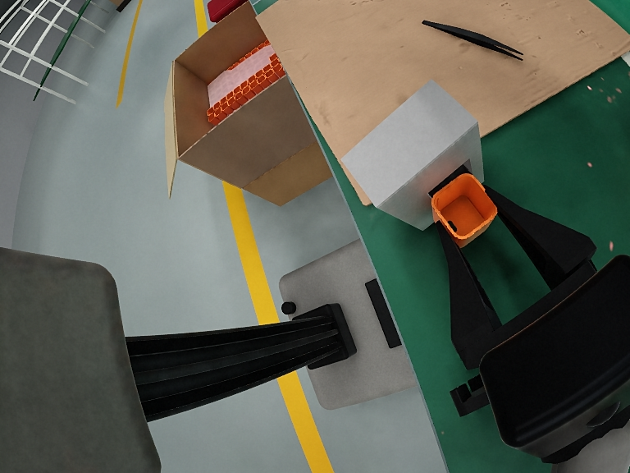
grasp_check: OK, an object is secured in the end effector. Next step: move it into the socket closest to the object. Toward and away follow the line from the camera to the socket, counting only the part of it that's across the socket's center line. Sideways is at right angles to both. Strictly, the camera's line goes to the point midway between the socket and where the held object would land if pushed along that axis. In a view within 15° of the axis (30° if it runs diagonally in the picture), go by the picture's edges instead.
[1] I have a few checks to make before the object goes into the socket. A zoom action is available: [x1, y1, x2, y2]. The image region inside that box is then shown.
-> [390, 140, 510, 260]
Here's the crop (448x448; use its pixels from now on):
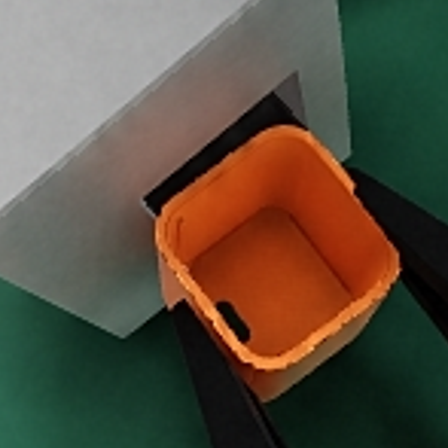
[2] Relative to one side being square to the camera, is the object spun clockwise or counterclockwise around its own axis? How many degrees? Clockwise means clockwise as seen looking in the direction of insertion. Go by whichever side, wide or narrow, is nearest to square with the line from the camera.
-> clockwise, 13 deg
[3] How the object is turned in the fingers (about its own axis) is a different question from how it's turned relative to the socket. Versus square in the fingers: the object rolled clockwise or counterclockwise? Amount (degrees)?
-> clockwise, 11 deg
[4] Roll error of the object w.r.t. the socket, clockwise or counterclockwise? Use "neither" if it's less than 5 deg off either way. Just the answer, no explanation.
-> clockwise
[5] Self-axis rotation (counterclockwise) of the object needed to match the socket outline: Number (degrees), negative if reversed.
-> +11
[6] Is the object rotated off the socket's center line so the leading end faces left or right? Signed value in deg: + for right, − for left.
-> 0
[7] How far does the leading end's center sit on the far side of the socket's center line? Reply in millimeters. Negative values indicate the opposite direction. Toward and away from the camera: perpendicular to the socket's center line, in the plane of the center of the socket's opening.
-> +1.6
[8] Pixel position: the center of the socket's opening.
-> (232, 164)
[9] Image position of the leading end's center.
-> (214, 200)
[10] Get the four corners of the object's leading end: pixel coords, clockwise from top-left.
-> (150, 210), (276, 116), (266, 192), (158, 273)
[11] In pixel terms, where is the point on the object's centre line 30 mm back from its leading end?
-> (321, 340)
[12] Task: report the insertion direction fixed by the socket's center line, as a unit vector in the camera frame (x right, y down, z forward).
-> [-0.47, -0.80, 0.38]
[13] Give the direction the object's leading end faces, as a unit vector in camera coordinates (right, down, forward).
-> [-0.47, -0.79, 0.39]
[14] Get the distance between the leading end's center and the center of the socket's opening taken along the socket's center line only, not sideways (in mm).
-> 2.3 mm
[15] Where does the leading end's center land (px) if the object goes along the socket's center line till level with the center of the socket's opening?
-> (206, 190)
